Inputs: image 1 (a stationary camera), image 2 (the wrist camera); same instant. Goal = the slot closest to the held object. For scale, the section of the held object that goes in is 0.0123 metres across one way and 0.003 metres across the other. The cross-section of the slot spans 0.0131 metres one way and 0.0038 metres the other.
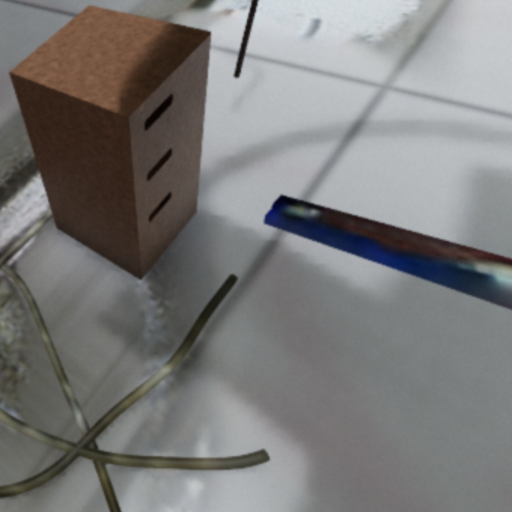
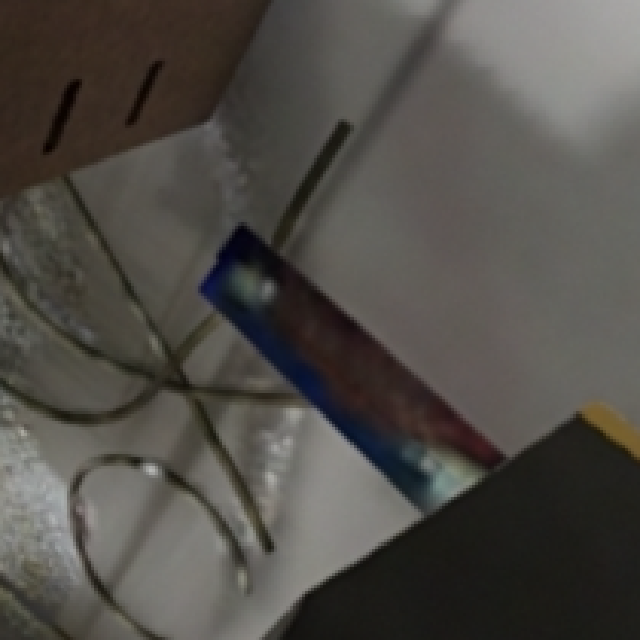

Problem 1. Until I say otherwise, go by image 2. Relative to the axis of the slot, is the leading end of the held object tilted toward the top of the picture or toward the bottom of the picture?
Up
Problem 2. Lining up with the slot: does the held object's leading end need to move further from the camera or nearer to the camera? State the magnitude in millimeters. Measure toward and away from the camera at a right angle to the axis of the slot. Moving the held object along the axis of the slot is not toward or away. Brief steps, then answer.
Image 2: leading end at (220, 255), slot at (61, 117)
Image 1: leading end at (271, 208), slot at (159, 164)
Let g be the gap along the axis, d the offset away from image 2's camera, and s the offset downward in image 2
s ≈ 1.7 mm
In image 2 it looks 27.5 mm out along the axis: 0.88 g + 0.47 d = 27.5
In image 1 it looks -1.0 mm across the axis (down is positive): 0.94 d + 0.34 s = -1.0
Solving: g = 32.1 mm, d = -1.7 mm
Answer: Further, 1.7 mm
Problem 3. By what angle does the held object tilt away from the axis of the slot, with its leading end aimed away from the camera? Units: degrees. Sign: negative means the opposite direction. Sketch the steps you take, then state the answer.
If it were straight, the held object would be seen about 76° from end-on
It's seen about 67° from end-on
Its back end leans 76 - 67 = 9° nearer to the camera, so its leading end points further from the camera
Answer: 9
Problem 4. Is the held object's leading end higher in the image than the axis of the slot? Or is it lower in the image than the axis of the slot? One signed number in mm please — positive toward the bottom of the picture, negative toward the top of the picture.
1.7
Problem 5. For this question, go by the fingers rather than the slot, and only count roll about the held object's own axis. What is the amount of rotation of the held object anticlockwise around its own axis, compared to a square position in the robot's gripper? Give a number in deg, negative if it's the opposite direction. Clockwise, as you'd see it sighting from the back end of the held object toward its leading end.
-15
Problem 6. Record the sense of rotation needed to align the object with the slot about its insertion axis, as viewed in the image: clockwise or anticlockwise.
anticlockwise
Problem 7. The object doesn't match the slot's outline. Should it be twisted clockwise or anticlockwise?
anticlockwise
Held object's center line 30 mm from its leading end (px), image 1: (425, 256)
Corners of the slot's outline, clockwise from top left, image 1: (172, 146), (171, 155), (147, 182), (146, 174)
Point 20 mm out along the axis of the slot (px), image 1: (224, 192)
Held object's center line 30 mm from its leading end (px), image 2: (386, 412)
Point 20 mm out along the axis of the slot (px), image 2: (163, 195)
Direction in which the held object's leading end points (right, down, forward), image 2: [-0.70, -0.67, 0.26]
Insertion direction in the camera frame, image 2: [-0.78, -0.62, 0.12]
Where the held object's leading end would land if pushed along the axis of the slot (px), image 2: (50, 123)
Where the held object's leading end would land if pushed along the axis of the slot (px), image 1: (158, 160)
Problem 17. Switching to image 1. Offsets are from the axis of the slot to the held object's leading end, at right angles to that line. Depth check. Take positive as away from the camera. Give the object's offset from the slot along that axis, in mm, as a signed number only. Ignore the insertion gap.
-2.1
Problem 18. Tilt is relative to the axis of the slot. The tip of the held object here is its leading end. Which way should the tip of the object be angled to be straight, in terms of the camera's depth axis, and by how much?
Toward the camera, 7°
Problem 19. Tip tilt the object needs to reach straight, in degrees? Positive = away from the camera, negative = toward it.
-7°
